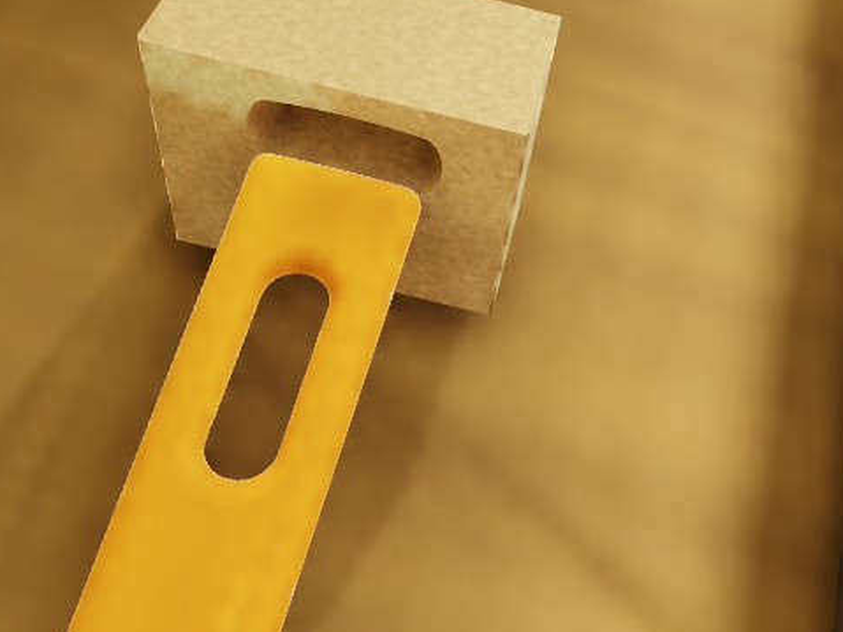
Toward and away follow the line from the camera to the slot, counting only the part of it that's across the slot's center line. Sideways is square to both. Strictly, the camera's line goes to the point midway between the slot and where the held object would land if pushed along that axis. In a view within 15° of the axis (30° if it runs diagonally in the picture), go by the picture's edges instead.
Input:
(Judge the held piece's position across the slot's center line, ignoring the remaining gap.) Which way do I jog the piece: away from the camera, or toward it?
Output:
away

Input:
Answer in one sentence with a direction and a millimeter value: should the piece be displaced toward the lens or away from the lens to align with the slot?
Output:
It should be displaced 7.1 mm away from the lens.

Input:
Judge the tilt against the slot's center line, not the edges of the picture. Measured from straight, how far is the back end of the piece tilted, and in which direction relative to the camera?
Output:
11°, away from the camera

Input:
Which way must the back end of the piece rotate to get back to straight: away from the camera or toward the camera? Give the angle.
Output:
Toward the camera, 11°

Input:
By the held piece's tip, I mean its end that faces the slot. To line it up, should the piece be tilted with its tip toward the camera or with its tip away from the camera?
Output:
Tilt it 11° with its tip away from the camera.

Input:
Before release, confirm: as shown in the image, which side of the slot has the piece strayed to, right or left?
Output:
Right
